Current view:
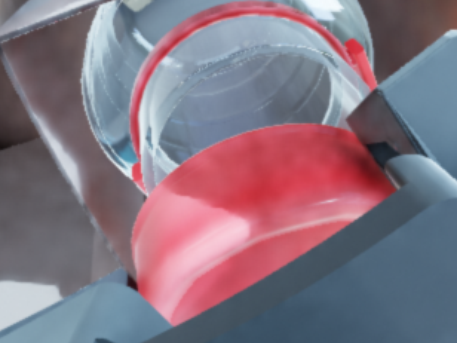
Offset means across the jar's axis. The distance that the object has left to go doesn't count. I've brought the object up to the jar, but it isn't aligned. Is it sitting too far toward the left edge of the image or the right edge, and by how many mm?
The left edge, 10 mm
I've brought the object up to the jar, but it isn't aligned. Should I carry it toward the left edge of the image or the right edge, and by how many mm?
The right edge, 10 mm
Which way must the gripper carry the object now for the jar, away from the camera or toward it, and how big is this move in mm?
Toward the camera, 23 mm.
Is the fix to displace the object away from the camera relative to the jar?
No
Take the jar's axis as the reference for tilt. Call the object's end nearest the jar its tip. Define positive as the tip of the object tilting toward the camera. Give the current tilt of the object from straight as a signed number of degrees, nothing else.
4
